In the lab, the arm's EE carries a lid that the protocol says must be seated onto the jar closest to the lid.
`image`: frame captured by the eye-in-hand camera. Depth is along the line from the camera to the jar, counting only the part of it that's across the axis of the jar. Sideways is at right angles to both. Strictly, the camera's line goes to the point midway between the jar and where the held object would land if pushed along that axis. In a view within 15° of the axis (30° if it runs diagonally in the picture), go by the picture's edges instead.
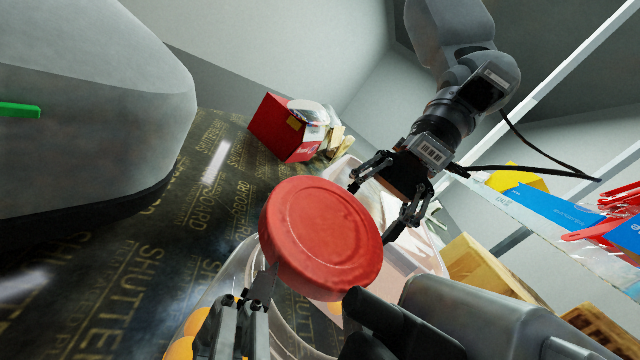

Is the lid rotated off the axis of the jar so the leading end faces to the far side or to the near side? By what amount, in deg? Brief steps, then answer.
If it were straight, the lid would be seen about 59° from end-on
It's seen about 43° from end-on
Its back end leans 59 - 43 = 16° to the near side, so its leading end points to the far side
=> 16 deg to the far side

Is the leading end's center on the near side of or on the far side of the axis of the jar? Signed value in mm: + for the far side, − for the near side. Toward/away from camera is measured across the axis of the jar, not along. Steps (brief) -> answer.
Leading end at (319, 233), jar at (323, 278)
Gap along the axis ≈ 25.5 mm
Pushed straight on, it lands at (306, 249)
Its miss has a component of 6.7 px to the far side
Scale that way ≈ 0.61 px/mm
Offset = 6.7 / 0.61 = 11.0 mm
=> 11.0

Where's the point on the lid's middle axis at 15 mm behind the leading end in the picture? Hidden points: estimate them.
(326, 226)

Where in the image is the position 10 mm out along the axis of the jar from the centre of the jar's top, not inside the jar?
(329, 272)

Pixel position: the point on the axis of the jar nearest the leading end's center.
(339, 262)

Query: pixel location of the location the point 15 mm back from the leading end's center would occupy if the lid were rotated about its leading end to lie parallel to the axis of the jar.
(328, 224)

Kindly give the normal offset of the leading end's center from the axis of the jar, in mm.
34.8

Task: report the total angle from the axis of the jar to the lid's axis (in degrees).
16
